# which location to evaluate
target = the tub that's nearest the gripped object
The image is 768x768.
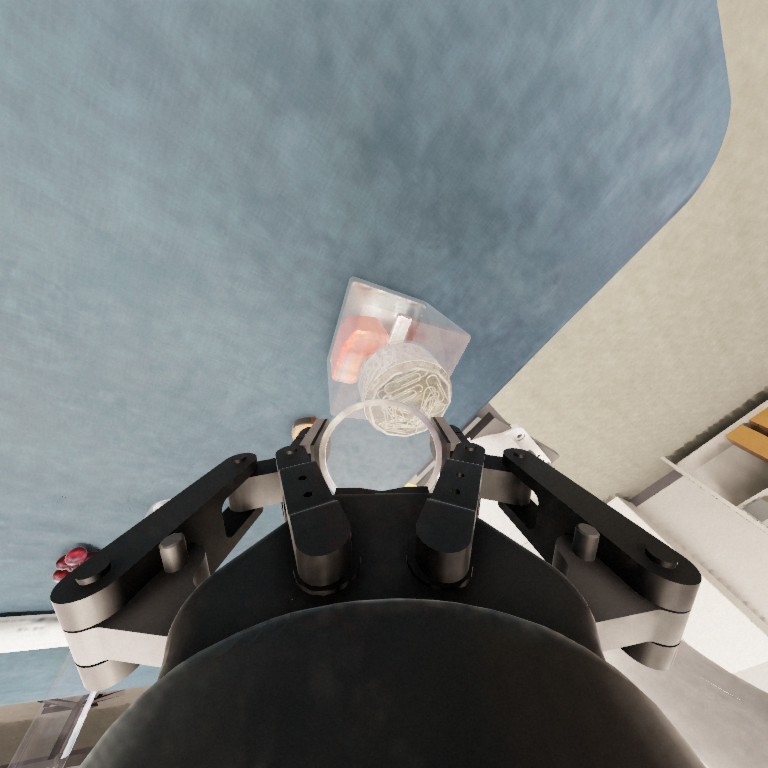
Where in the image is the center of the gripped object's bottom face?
(380, 447)

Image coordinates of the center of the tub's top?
(411, 405)

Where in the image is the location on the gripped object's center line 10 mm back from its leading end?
(380, 456)

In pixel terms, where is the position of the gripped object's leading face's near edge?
(361, 396)

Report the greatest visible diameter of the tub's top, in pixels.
86 px

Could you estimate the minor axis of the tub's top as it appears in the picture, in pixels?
64 px

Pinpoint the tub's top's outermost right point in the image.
(451, 389)

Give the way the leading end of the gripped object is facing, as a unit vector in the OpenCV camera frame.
[-0.02, -0.22, 0.98]

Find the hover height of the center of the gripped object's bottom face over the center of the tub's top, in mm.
26.8 mm

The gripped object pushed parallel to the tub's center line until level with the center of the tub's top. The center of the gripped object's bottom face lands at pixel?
(371, 416)

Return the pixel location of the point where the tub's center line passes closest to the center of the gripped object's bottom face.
(426, 434)

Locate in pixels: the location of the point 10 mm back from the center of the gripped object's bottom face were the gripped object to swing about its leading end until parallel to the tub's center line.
(384, 462)

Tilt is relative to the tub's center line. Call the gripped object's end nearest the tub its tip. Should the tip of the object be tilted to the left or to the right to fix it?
The tip should be tilted to the left.

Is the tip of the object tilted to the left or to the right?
The tip is tilted to the right.

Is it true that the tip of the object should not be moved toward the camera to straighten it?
No

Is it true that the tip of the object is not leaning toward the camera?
Yes

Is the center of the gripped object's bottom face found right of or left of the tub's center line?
left

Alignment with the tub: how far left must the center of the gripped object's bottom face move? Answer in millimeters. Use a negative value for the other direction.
-25.6
